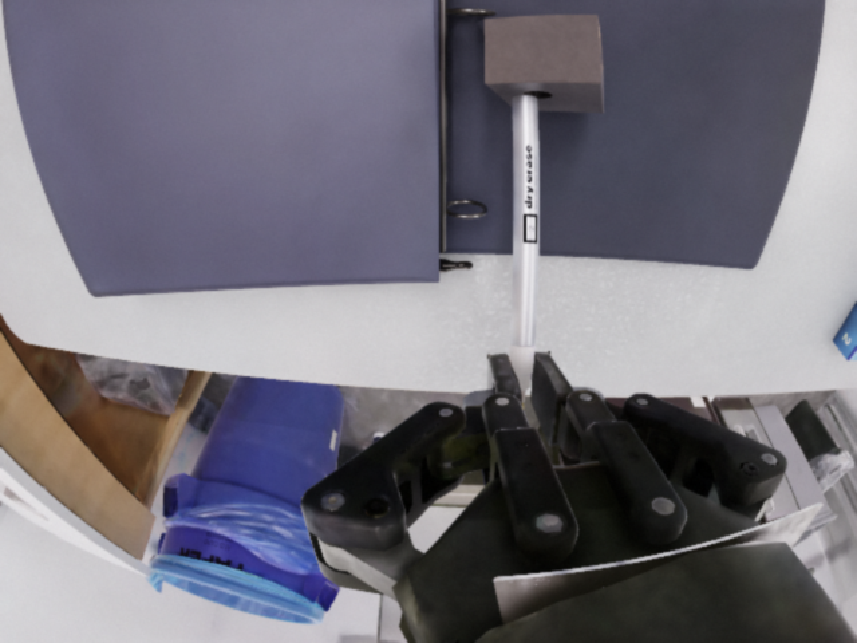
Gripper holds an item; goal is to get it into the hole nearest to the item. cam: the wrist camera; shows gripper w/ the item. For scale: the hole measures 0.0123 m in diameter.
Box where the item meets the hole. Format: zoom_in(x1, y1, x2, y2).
zoom_in(470, 50, 610, 190)
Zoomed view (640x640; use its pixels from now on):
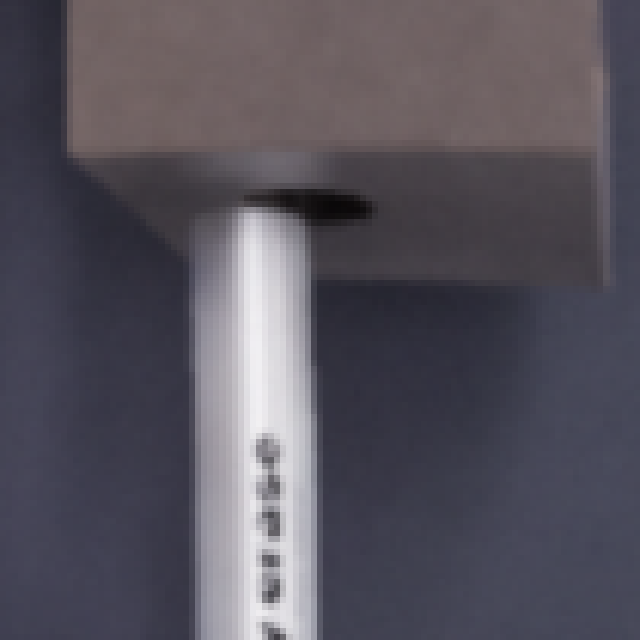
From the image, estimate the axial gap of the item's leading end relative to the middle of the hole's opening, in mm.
2.2
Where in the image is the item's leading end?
(247, 221)
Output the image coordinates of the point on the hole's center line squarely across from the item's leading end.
(306, 229)
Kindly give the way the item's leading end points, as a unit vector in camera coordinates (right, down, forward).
[0.00, -0.98, -0.20]
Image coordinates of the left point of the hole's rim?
(237, 203)
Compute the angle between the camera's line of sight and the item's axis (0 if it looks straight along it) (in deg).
70
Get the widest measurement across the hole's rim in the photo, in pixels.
138
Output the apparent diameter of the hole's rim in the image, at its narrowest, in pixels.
34
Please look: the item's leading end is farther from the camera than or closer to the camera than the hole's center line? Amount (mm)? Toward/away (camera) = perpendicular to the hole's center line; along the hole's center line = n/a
2.3 mm closer
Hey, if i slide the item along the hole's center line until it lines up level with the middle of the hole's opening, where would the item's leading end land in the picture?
(247, 197)
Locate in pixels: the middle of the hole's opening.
(306, 206)
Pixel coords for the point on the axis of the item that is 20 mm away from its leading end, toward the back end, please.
(254, 433)
